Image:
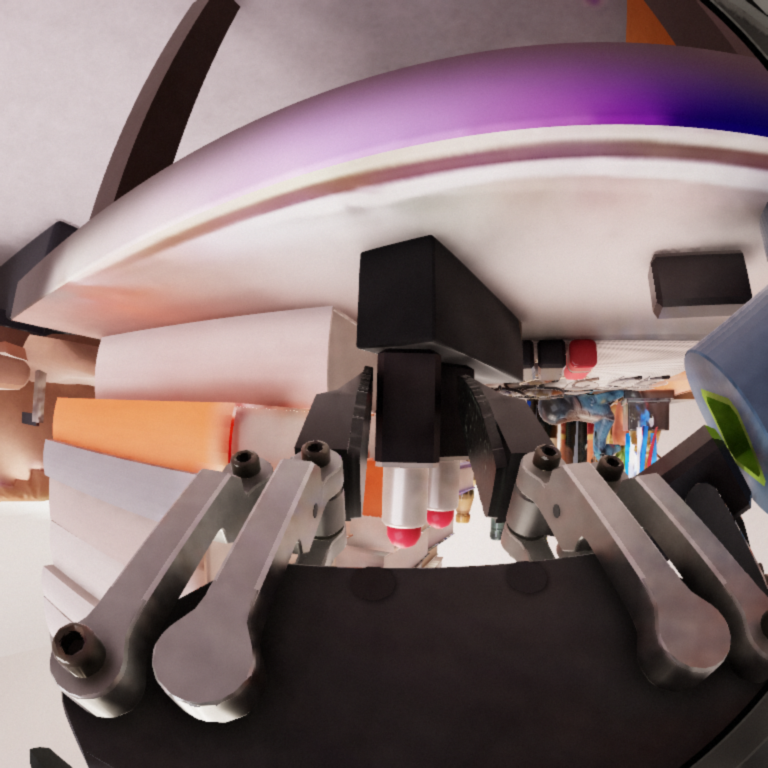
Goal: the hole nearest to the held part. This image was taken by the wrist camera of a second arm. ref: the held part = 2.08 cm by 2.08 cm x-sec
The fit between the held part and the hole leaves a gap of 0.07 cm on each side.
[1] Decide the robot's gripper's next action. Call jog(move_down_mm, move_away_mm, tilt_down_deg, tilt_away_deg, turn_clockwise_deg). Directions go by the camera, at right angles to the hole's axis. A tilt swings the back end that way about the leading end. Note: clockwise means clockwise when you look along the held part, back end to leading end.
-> jog(-5.4, 8.8, -1, -12, 8)
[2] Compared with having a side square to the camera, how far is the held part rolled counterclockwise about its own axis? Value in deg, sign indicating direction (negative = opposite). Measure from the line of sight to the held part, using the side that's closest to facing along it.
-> -19.2
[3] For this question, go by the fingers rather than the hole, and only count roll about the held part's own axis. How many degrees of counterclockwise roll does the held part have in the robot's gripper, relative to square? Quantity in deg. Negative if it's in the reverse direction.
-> 8.2
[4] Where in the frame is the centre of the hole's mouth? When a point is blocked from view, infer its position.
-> [733, 434]
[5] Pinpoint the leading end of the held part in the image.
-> [733, 459]
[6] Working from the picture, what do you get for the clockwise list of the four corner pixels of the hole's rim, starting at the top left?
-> [703, 395], [732, 406], [762, 480], [732, 457]
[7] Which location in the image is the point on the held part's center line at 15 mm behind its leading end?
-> [687, 493]
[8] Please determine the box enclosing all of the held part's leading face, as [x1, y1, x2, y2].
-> [709, 420, 757, 504]
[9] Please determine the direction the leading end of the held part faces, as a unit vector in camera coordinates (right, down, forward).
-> [0.58, -0.61, -0.54]
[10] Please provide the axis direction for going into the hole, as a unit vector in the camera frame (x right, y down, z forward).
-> [0.73, -0.55, -0.41]
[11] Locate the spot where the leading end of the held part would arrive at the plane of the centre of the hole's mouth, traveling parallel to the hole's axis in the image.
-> [749, 447]
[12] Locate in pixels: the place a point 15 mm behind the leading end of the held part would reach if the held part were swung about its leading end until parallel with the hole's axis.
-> [686, 492]
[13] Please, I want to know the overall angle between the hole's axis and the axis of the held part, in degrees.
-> 12.0°
